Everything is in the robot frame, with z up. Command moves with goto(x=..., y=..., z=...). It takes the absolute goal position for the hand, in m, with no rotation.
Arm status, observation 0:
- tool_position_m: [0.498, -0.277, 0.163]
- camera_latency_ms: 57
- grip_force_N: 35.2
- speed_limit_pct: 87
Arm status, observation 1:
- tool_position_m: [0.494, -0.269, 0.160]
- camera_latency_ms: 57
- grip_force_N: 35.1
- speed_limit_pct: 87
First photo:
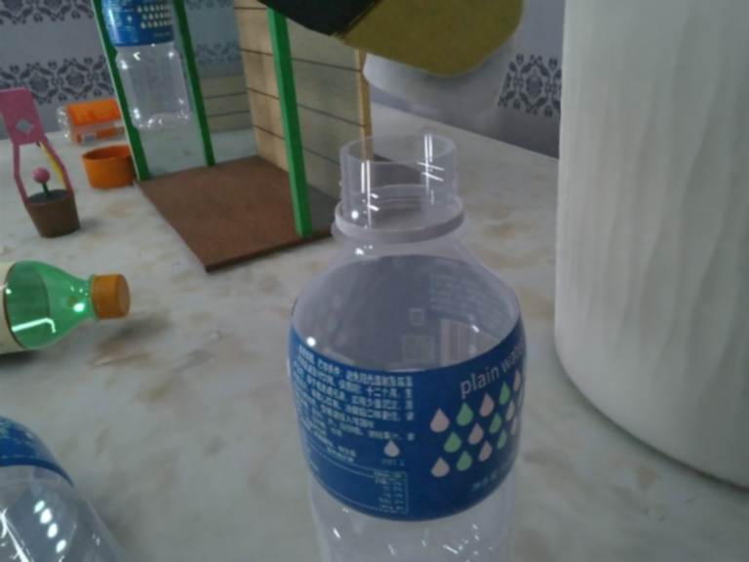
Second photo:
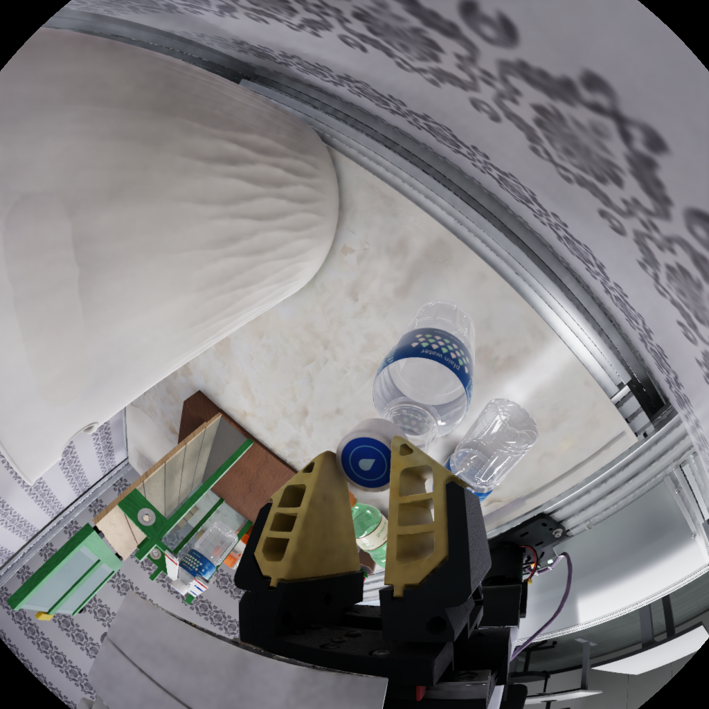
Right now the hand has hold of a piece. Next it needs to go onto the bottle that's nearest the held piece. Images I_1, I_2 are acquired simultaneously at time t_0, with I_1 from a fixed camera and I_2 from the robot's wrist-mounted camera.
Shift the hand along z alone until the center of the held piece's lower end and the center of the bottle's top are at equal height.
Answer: goto(x=0.494, y=-0.269, z=0.149)
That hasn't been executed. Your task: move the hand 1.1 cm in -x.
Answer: goto(x=0.483, y=-0.269, z=0.160)
